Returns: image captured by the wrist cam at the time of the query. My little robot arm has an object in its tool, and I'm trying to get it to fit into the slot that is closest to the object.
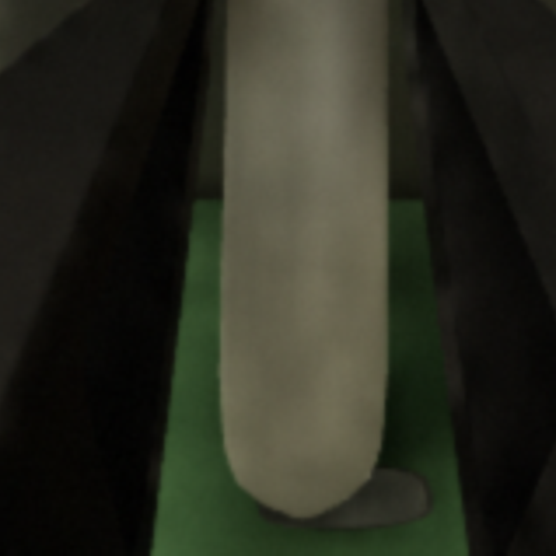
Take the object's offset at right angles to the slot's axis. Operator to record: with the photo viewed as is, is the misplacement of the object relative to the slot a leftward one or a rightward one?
Leftward
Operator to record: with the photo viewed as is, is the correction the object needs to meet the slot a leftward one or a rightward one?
Rightward
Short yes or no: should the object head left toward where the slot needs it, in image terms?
No
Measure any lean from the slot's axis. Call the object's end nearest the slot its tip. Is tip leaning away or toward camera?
away
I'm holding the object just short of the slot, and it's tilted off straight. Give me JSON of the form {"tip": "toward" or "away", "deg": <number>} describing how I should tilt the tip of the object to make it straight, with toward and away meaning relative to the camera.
{"tip": "toward", "deg": 6}
